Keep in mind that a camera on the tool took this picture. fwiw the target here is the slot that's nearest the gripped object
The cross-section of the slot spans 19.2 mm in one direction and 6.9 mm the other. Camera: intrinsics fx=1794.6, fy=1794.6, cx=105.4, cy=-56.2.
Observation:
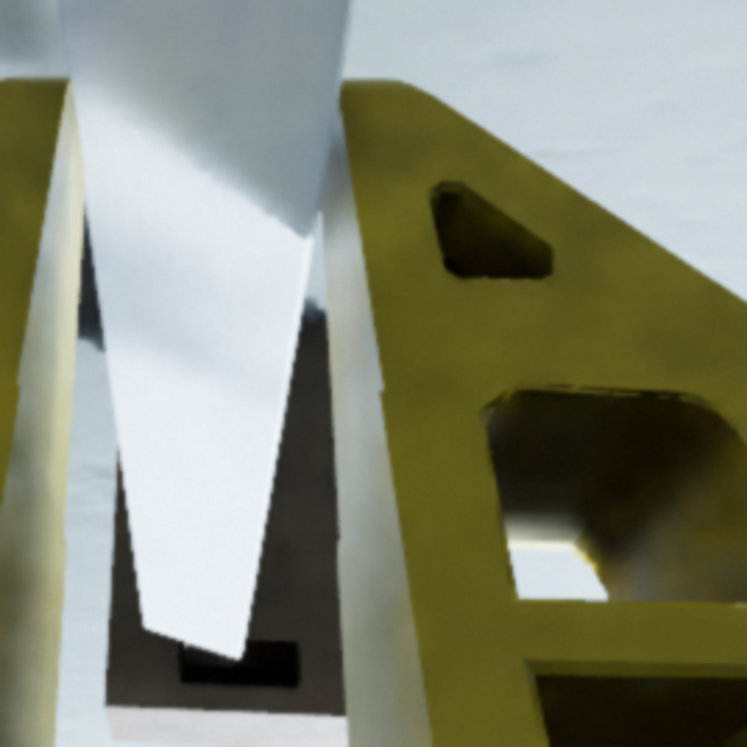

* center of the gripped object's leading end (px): (193, 636)
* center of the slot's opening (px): (238, 662)
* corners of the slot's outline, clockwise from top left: (178, 637), (300, 641), (300, 687), (177, 682)
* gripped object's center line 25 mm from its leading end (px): (193, 606)
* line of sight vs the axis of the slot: 15 degrees
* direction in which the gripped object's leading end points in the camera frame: [0.04, 0.49, 0.87]
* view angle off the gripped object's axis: 8 degrees

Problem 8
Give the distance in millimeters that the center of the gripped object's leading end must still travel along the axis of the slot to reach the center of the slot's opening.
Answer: Can't tell exactly from nearly end-on: probably 32 to 63 mm. A side view would help.
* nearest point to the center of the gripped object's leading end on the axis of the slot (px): (237, 591)
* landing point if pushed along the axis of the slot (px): (199, 703)

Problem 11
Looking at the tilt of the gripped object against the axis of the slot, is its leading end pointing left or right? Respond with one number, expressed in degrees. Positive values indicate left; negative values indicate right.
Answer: 1

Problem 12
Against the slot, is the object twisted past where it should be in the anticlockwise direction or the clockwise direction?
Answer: clockwise

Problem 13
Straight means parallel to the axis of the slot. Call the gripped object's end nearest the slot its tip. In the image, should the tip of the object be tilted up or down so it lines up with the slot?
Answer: down

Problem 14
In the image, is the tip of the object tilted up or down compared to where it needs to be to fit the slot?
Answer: up

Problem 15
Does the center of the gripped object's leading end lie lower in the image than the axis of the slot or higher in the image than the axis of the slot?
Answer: lower

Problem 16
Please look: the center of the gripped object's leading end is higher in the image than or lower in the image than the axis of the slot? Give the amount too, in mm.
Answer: 6.1 mm lower
